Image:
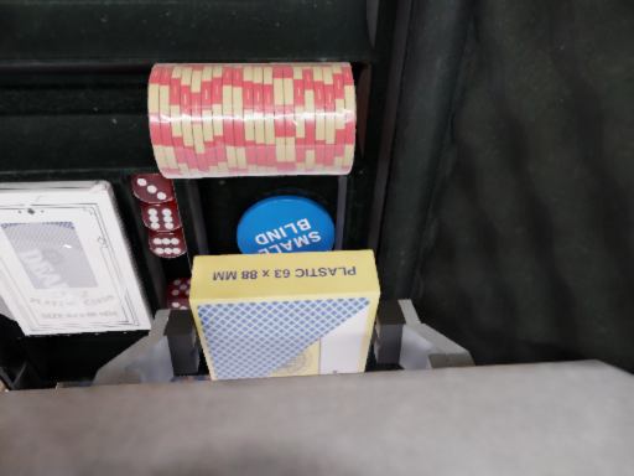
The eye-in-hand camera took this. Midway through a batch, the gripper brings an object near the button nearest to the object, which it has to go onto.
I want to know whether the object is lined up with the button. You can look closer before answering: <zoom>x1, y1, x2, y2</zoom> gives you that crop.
<zoom>120, 160, 410, 450</zoom>
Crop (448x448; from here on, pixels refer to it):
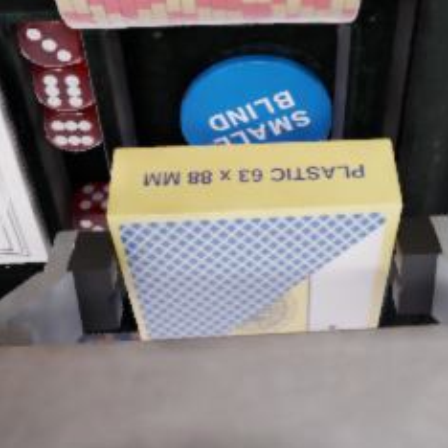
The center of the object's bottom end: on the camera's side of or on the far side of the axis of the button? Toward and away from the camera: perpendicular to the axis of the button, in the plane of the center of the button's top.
far side
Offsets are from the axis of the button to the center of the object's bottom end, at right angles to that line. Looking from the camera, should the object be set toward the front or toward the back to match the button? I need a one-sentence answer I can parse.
It should be set toward the front.
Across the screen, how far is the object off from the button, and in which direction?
1.2 mm to the left
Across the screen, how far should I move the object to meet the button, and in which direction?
1.2 mm to the right
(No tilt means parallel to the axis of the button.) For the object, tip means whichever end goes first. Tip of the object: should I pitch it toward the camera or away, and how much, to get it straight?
Away, 6°
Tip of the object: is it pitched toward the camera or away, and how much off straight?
Toward, 6°
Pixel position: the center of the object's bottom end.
[258, 247]
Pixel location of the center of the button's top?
[257, 122]
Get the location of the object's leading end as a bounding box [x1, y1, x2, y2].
[113, 137, 391, 328]
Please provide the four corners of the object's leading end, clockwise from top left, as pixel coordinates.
[113, 147], [391, 137], [361, 318], [159, 328]
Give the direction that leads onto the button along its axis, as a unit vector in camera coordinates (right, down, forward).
[-0.07, -0.67, 0.74]
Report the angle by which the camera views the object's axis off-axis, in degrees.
57 degrees
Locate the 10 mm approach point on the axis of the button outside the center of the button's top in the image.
[258, 143]
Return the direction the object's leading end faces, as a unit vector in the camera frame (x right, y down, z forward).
[-0.07, -0.74, 0.67]
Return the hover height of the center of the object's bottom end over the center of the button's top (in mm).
47.3 mm
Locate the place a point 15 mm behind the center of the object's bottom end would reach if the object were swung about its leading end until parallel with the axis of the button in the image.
[260, 292]
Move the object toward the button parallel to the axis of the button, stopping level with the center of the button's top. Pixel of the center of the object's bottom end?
[253, 131]
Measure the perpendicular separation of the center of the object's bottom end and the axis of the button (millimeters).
4.3 mm
